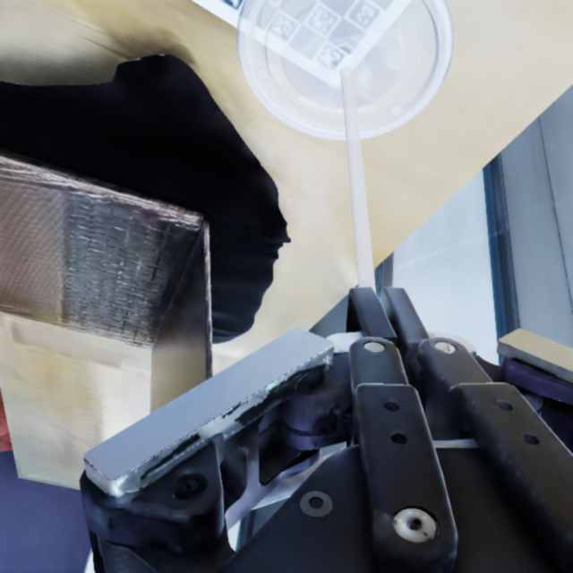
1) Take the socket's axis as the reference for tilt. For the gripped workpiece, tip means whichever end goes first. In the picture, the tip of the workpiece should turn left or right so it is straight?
right

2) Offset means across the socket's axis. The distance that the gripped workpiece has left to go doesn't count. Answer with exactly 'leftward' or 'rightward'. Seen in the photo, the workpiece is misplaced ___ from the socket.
rightward

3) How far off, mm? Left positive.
-4.2 mm

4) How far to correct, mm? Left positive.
4.2 mm

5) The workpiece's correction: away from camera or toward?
Toward the camera.
